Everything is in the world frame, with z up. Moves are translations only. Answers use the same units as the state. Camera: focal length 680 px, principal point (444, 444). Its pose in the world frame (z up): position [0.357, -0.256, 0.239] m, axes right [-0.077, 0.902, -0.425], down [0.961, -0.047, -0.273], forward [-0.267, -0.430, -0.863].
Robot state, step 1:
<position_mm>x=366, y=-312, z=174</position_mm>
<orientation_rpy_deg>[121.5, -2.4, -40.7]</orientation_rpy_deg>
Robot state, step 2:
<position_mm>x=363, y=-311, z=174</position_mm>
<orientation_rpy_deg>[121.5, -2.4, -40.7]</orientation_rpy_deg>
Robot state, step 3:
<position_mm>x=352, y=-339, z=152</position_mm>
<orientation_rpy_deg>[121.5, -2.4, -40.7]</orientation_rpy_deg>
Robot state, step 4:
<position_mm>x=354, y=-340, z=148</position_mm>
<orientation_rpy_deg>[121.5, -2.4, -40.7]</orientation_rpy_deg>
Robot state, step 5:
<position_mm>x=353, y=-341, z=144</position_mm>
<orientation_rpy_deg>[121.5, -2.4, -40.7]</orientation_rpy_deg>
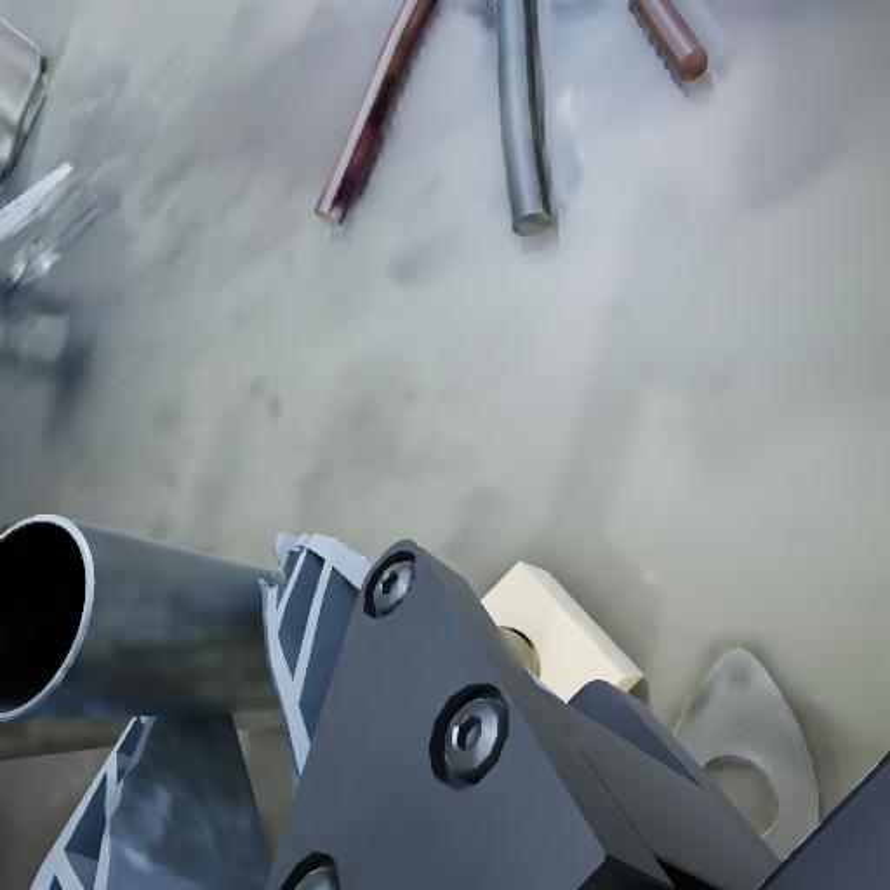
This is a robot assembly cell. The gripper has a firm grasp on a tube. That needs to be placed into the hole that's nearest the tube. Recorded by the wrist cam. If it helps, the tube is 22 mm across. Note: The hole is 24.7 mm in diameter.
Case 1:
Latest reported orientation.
[121.5, -2.4, -40.7]
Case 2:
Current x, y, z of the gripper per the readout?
x=353, y=-341, z=144
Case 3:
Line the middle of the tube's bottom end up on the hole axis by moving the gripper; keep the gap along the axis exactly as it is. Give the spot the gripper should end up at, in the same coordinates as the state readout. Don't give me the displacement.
x=353, y=-341, z=144
